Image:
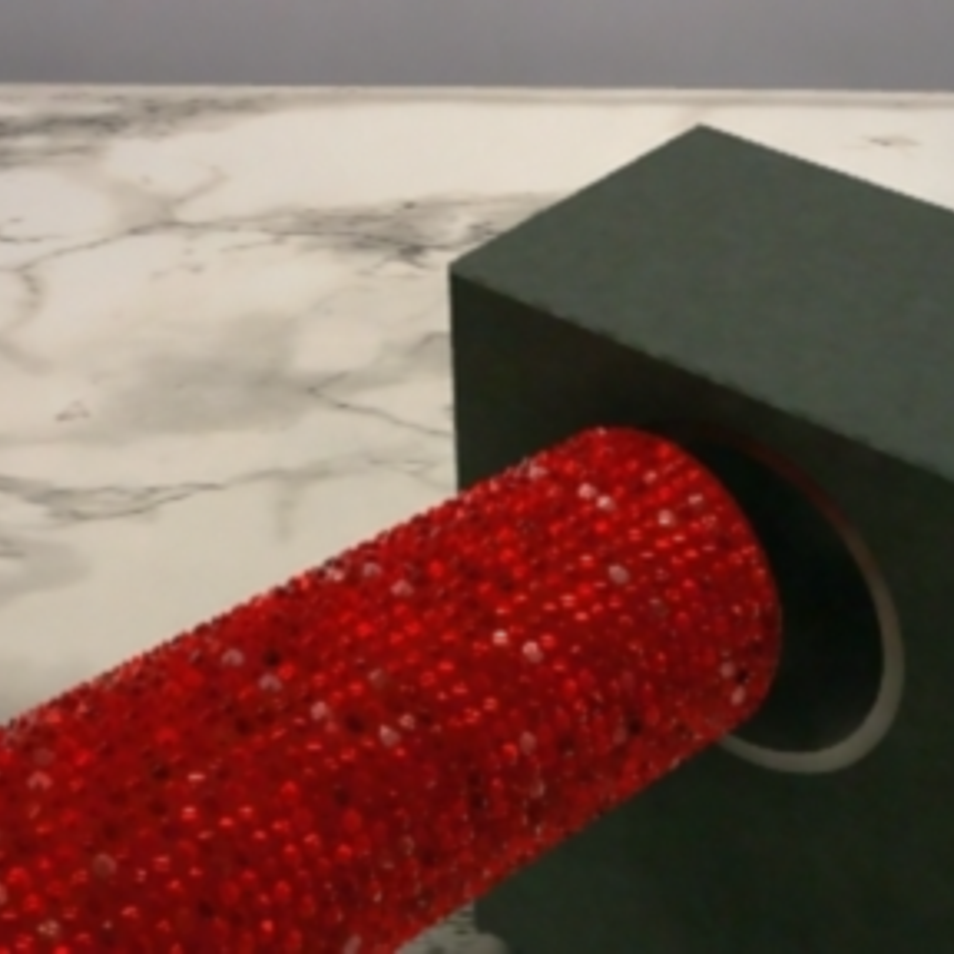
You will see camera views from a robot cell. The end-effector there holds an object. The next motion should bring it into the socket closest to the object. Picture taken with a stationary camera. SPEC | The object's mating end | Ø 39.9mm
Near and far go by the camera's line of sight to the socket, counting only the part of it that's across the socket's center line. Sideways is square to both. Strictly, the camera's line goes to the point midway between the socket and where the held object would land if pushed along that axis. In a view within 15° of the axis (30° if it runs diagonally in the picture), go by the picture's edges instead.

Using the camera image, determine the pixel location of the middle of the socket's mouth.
(736, 598)

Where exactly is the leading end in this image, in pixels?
(670, 569)

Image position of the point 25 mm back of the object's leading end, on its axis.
(517, 658)

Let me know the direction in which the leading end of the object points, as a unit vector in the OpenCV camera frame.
[0.71, -0.33, 0.62]

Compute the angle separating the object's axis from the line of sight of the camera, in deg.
54 deg

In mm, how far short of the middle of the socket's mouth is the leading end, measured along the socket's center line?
3.2 mm

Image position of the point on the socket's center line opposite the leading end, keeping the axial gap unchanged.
(720, 611)

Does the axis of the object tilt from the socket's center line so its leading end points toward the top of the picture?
No

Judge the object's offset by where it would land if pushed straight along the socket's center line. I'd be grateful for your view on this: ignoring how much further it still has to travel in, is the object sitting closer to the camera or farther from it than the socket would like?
farther

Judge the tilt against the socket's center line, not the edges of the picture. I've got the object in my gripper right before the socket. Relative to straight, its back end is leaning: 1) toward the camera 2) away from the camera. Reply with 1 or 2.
2

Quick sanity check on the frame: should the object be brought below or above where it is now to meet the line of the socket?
Below

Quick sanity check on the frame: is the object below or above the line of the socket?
Above
